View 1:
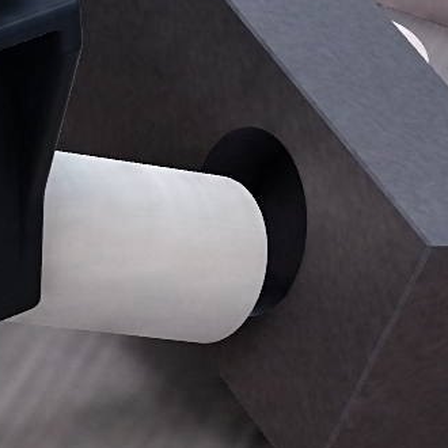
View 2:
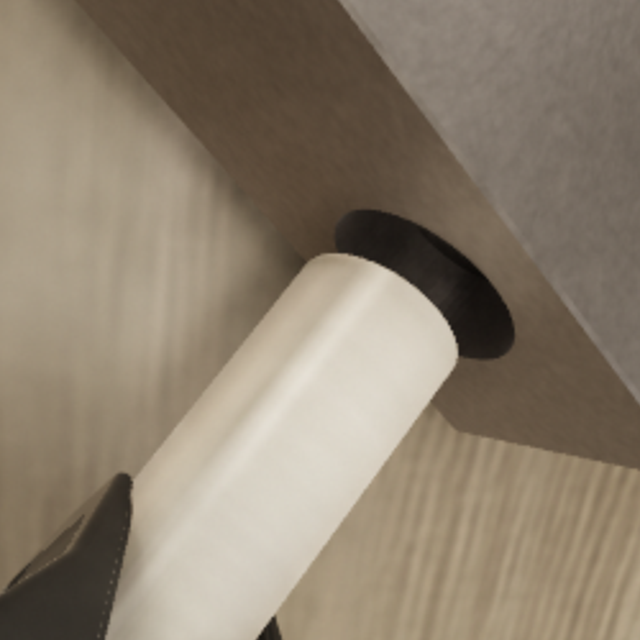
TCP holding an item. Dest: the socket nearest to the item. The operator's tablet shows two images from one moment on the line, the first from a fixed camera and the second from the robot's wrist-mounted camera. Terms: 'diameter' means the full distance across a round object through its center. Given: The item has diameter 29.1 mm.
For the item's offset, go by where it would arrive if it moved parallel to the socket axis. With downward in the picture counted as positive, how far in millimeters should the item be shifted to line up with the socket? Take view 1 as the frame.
-7 mm
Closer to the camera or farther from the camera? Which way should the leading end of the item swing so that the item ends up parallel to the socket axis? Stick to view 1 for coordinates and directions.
Closer
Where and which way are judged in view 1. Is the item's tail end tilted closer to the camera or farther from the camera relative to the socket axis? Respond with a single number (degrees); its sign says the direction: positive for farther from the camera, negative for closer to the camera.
-4.0
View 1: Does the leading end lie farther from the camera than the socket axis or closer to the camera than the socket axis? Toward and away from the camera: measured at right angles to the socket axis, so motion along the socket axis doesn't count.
Farther
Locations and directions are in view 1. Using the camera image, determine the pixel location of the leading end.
(211, 259)
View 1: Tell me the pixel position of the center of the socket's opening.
(248, 221)
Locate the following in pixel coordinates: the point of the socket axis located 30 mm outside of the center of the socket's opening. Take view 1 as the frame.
(106, 221)
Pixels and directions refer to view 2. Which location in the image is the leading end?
(376, 318)
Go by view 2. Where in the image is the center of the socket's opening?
(419, 288)
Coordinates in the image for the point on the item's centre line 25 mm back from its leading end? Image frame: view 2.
(287, 435)
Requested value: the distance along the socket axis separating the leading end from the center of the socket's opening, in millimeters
5
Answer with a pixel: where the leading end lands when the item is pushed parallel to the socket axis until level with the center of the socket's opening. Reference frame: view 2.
(396, 295)
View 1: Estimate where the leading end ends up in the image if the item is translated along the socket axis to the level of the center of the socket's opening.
(235, 259)
